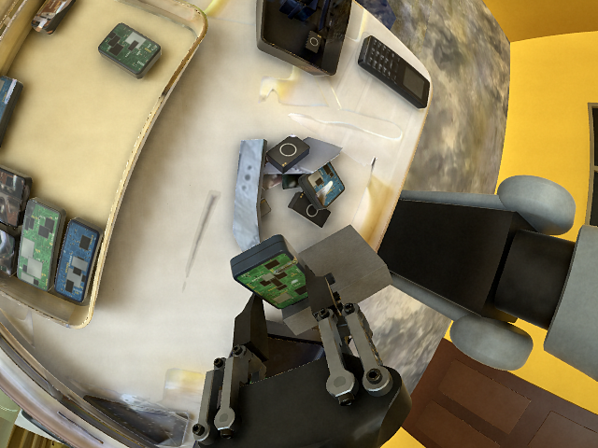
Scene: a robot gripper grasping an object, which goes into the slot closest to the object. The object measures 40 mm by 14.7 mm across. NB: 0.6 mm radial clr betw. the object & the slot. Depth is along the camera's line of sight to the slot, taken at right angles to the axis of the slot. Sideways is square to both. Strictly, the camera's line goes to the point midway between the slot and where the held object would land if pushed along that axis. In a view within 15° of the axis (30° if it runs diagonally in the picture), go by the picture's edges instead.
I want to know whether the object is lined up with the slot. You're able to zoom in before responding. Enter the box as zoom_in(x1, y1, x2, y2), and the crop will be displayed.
zoom_in(220, 170, 410, 360)
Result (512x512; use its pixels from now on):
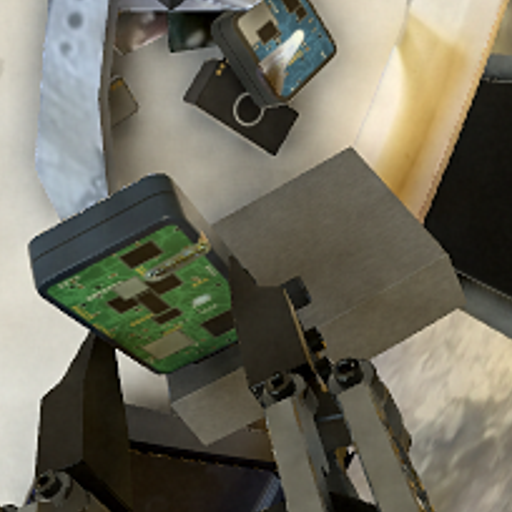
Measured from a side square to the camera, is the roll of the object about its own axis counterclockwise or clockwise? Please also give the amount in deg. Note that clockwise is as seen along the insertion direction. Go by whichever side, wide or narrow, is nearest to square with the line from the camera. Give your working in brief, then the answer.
Across its leading end, its midline runs from [159, 358] to [263, 306]
Square to the camera, that would run from [170, 376] to [250, 288]
So it's rolled about 25° clockwise
So: clockwise, 25°
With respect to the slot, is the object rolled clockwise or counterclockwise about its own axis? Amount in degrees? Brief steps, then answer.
Across its leading end, its midline runs from [159, 358] to [263, 306]
Matched to the slot, that would run from [160, 360] to [262, 304]
So it's rolled about 3° clockwise
So: clockwise, 3°
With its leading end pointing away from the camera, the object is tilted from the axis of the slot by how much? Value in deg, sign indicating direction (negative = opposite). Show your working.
If it were straight, the object would be seen about 55° from end-on
It's seen about 30° from end-on
Its tail end leans 55 - 30 = 25° closer to the camera, so its leading end points farther from the camera
So: +25
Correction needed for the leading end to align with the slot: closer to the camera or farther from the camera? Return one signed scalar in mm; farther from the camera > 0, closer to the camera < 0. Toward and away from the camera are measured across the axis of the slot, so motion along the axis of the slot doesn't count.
+0.4
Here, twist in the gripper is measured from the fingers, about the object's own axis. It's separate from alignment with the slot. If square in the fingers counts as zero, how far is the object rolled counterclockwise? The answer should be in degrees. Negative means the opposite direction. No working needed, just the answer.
+1
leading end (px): [210, 332]
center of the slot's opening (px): [247, 319]
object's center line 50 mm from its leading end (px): [137, 266]
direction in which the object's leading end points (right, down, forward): [0.37, 0.54, 0.76]
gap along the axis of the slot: 4.0 mm
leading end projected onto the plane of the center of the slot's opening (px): [216, 341]
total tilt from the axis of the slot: 26°
